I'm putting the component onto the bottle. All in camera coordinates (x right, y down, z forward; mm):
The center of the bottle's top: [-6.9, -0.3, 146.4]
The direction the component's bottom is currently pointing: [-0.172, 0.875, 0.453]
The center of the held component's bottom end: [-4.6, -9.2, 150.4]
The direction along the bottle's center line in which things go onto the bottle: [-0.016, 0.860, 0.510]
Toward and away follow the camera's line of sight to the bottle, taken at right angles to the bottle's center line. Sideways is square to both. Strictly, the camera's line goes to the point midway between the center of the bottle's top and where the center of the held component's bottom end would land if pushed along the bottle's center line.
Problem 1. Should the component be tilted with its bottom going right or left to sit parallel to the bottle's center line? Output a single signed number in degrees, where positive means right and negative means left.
9
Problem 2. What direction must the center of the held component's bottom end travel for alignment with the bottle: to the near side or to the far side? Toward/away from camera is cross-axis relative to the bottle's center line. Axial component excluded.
Near side
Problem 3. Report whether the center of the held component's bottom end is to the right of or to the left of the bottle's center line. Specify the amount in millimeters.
Right, 3 mm
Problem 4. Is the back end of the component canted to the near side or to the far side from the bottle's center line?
Far side
